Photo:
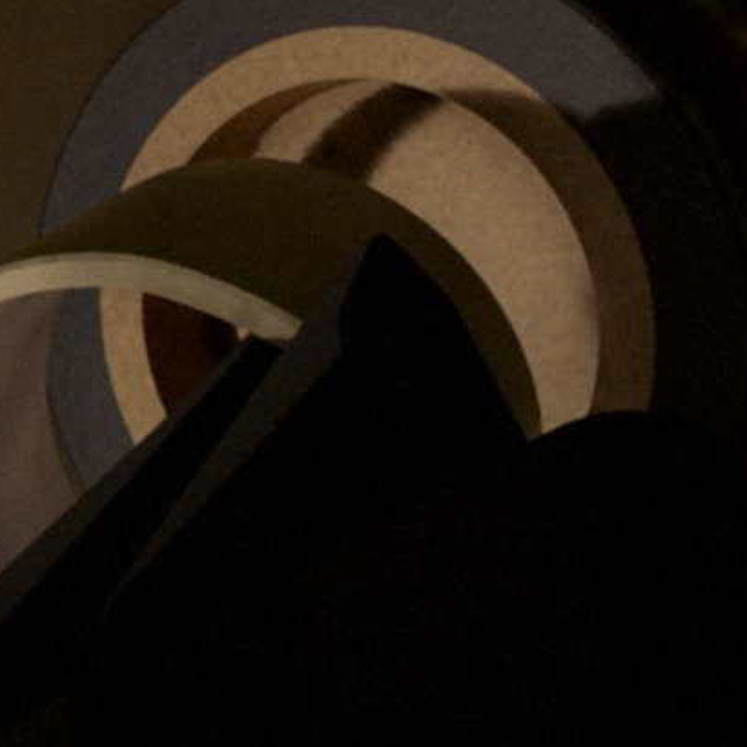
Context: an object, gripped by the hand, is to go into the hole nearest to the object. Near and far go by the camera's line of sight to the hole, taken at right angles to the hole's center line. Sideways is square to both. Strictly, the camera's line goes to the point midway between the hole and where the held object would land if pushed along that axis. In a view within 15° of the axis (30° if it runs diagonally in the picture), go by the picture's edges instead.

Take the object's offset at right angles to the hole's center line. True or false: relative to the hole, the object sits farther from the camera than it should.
True

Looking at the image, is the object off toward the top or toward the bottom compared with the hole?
It's off toward the bottom of the image.

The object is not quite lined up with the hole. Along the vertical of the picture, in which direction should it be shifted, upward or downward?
Upward

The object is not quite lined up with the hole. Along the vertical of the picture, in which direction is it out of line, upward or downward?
Downward

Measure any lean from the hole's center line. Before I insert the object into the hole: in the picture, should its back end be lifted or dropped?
Lifted

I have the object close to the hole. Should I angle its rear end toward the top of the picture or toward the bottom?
Top

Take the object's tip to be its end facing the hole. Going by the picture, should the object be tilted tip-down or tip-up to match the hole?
tip-down
